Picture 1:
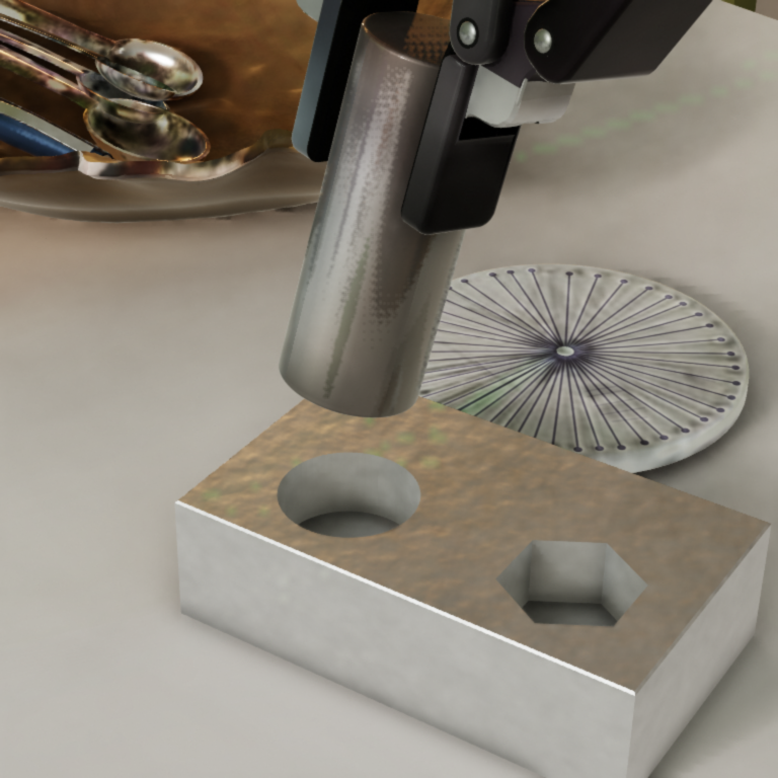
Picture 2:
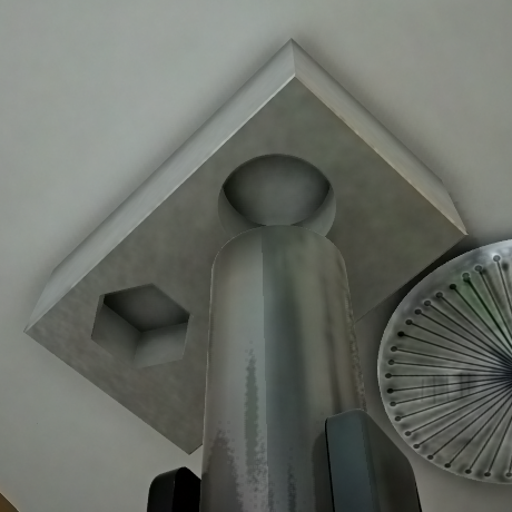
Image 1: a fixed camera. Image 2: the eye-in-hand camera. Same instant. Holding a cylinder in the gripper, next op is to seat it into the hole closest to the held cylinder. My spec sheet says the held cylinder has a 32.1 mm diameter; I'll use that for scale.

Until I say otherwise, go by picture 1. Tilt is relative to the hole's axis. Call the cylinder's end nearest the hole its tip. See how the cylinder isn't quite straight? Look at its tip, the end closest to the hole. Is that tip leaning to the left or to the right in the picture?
Left

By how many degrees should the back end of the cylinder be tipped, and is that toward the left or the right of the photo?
13°, toward the left.

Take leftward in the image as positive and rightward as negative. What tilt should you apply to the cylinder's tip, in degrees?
-13°

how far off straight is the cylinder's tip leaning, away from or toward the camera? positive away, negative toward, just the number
-4°

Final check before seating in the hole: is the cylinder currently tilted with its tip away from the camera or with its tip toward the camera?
It is tilted with its tip 4° toward the camera.
